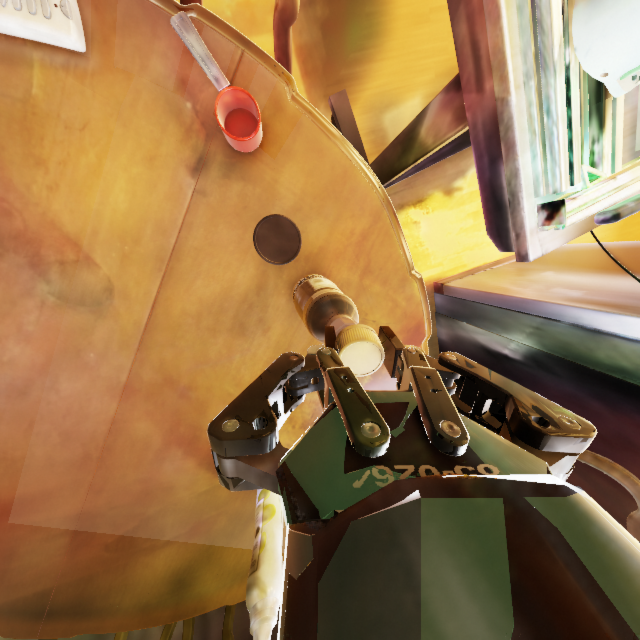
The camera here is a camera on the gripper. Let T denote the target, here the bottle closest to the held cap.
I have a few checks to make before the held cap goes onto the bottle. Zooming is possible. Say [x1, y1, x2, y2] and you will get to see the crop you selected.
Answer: [310, 290, 410, 390]
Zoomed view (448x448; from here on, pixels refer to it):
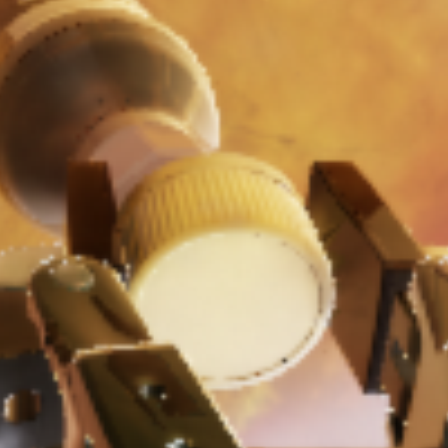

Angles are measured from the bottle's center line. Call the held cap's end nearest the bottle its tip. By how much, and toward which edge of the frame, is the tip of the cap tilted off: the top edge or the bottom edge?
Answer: 12° toward the top edge

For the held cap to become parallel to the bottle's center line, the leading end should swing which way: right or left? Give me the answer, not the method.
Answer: Left

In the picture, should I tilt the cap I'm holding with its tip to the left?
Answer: Yes
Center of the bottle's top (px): x=175, y=219
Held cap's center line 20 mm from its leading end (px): x=229, y=314
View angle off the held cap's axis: 36°
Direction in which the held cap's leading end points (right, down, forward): [-0.01, -0.47, 0.88]
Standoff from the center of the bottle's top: 7.1 mm
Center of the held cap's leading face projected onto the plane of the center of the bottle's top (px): x=194, y=223
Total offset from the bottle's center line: 3.6 mm
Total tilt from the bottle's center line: 15°
